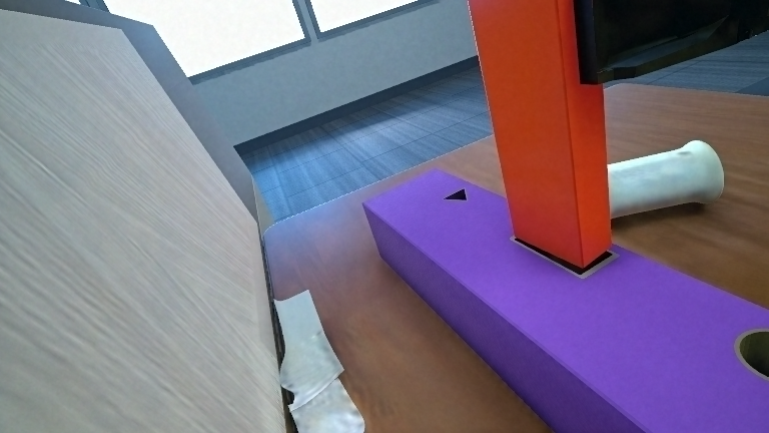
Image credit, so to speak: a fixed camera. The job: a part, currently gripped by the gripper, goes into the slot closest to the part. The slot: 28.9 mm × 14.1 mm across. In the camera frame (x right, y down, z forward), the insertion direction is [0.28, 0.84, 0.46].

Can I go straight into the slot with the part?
Not yet. Turn the part 3° clockwise, as seen from its upper end. Then push it straight in.

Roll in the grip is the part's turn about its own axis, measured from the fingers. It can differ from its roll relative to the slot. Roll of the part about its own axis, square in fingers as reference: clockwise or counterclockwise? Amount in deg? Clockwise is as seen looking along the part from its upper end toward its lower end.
1° counterclockwise

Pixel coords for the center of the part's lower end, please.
(559, 241)

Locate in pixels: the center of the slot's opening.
(559, 246)

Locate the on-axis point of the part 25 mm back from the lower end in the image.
(551, 176)

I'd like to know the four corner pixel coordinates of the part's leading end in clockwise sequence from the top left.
(513, 237), (540, 219), (612, 247), (583, 269)

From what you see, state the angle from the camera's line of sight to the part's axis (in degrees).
52

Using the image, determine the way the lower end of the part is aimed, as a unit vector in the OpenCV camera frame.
[0.31, 0.82, 0.48]

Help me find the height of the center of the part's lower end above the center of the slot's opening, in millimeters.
1.8

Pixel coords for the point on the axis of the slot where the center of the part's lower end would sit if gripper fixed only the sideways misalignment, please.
(559, 241)

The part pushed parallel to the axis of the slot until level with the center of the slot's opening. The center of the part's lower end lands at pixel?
(560, 246)
